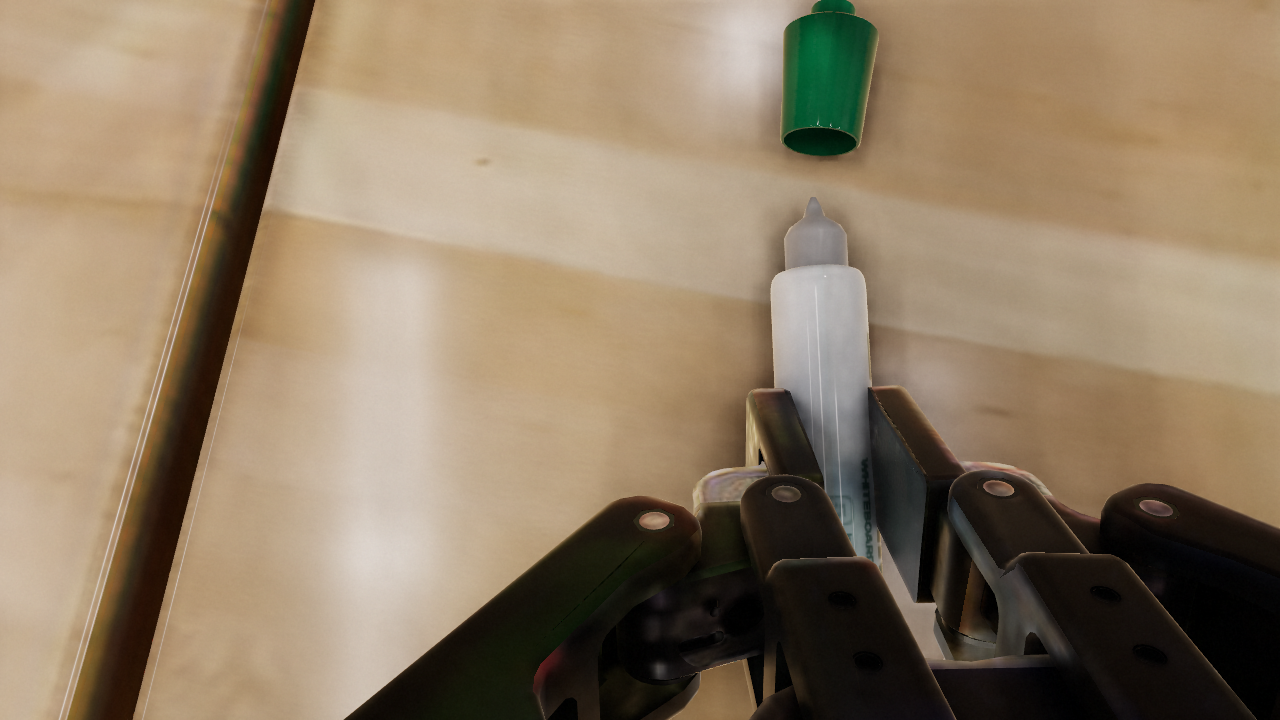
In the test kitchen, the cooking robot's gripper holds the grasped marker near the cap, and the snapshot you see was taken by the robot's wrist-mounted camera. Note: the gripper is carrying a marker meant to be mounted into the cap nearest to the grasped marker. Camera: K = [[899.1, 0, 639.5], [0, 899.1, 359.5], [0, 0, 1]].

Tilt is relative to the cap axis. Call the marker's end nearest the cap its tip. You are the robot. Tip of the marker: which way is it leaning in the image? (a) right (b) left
b
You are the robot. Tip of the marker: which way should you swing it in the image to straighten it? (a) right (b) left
a
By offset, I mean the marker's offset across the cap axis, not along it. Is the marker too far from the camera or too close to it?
Too far from the camera, by 1.7 mm.
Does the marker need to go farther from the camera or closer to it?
Closer to the camera, by 1.7 mm.
